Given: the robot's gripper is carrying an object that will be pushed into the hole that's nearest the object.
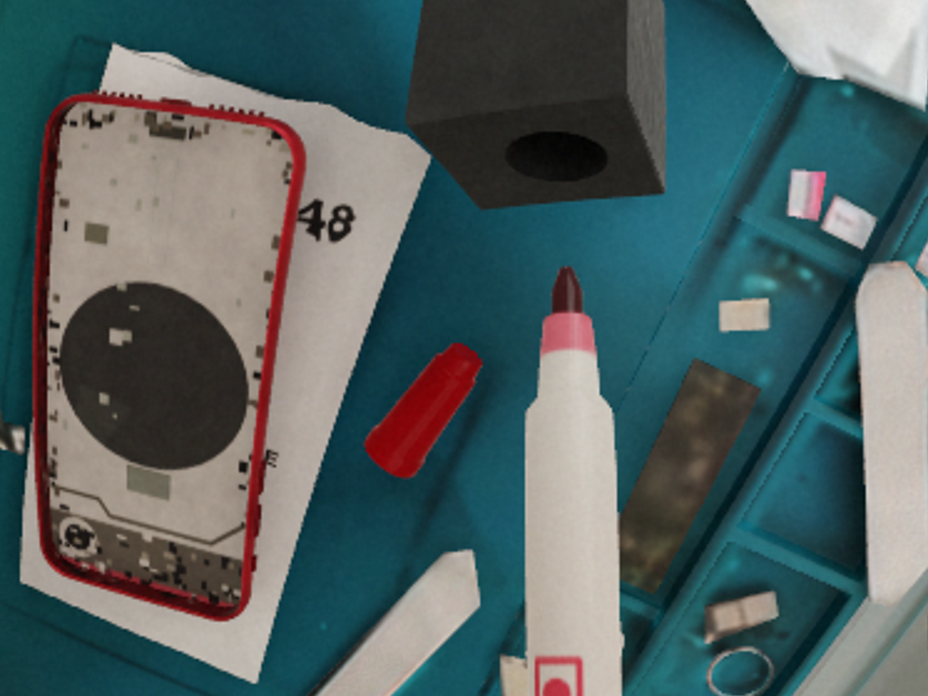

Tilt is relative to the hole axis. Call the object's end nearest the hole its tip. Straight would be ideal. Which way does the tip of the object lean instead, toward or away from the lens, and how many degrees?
Away from the lens, 2°
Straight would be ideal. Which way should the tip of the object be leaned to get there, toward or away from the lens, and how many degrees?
Toward the lens, 2°
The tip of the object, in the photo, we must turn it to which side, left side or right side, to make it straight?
right
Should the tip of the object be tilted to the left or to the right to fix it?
The tip should be tilted to the right.
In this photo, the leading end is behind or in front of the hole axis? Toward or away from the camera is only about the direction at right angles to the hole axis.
in front
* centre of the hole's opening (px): (556, 157)
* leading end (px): (566, 266)
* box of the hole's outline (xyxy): [504, 131, 608, 181]
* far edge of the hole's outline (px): (555, 181)
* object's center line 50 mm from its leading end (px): (573, 623)
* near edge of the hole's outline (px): (557, 131)
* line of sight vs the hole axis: 60°
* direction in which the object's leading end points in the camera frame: [-0.02, -0.99, 0.11]
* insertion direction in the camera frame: [0.05, -1.00, 0.08]
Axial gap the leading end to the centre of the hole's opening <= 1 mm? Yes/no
no
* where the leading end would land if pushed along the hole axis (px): (572, 143)
